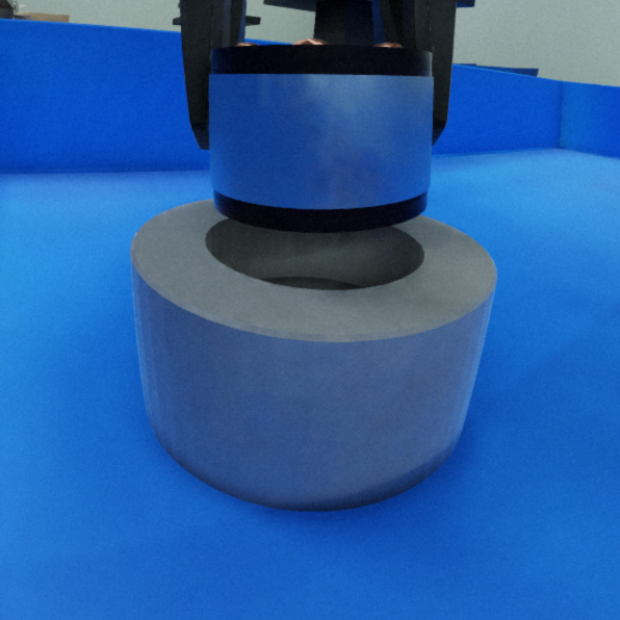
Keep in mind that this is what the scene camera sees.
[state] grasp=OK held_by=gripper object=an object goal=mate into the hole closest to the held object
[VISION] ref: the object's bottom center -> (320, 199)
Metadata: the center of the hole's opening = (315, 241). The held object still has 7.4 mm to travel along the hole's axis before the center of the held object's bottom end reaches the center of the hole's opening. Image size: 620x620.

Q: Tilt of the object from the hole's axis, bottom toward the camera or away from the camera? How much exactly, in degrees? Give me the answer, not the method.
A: Toward, 1 degree
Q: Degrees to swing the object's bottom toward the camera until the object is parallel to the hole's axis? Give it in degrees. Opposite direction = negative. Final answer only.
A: -1
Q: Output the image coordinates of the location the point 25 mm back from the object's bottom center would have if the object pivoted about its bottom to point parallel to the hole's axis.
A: (333, 46)
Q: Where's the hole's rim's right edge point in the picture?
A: (422, 247)
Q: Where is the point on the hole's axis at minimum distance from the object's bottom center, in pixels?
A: (318, 199)
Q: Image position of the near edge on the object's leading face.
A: (318, 233)
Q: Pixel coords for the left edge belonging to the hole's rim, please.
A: (208, 230)
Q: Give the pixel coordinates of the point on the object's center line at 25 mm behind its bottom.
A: (321, 45)
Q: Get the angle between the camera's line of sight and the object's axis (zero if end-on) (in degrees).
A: 75 degrees
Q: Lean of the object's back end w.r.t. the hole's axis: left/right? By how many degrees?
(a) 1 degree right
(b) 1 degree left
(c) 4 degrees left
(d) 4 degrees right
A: c
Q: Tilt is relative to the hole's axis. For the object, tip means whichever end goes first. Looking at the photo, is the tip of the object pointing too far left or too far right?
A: It's pointing too far right.
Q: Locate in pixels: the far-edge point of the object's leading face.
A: (322, 177)
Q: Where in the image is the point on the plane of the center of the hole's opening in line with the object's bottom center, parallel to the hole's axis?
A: (317, 241)
